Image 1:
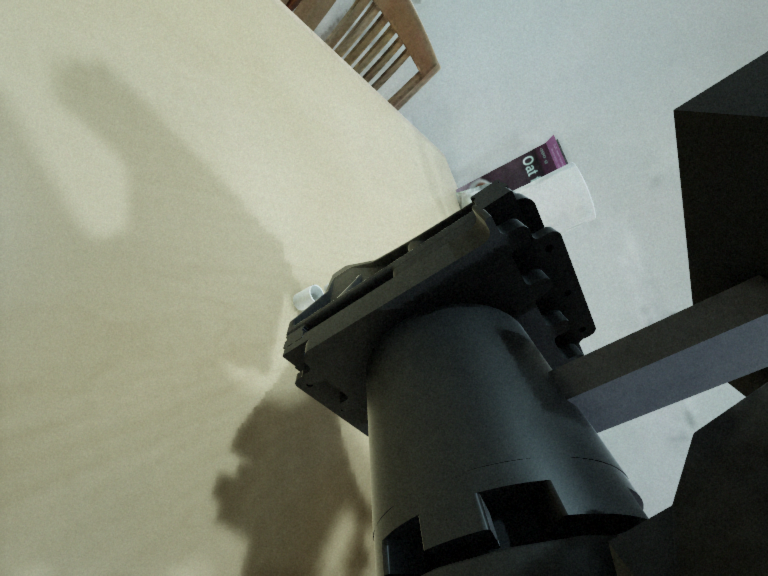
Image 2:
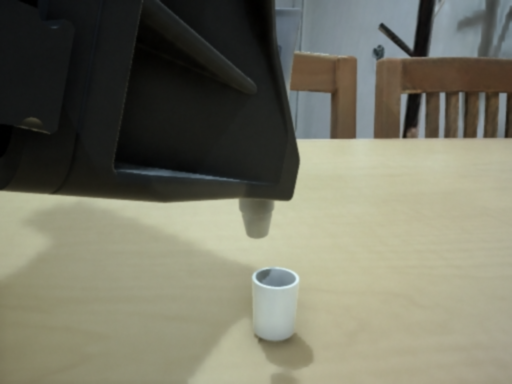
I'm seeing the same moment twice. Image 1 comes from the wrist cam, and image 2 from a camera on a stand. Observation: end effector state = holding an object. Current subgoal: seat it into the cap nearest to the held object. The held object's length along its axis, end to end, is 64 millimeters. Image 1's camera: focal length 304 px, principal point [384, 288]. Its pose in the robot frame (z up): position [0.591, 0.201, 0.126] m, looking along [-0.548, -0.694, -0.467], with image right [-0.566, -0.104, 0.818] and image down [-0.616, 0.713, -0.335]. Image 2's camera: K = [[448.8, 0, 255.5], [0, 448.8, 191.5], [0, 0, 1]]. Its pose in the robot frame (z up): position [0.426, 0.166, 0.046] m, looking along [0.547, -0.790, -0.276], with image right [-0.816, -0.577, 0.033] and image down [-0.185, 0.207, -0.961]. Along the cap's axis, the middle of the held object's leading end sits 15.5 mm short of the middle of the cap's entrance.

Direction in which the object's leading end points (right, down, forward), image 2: [0.02, 0.91, 0.41]
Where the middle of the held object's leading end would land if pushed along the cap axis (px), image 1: [311, 296]
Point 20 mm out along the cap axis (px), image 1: [337, 284]
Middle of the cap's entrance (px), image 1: [317, 294]
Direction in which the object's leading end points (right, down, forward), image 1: [-0.82, 0.20, 0.54]
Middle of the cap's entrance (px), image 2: [275, 277]
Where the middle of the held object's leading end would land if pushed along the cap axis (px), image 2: [255, 280]
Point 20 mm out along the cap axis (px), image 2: [278, 218]
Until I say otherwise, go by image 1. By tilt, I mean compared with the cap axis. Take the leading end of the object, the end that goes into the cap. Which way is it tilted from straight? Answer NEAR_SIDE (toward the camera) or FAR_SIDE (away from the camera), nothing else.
FAR_SIDE
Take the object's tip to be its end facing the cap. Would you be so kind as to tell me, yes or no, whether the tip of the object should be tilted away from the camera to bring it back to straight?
No
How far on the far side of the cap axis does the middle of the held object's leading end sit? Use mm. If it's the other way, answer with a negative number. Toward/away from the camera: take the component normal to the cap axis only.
-6.9
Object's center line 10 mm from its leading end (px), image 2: [256, 204]
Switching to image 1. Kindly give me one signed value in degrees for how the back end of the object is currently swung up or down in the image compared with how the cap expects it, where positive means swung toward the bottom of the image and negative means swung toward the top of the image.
+6°
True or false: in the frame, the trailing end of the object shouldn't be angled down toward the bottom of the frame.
True
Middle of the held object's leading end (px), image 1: [327, 289]
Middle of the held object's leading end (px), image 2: [257, 234]
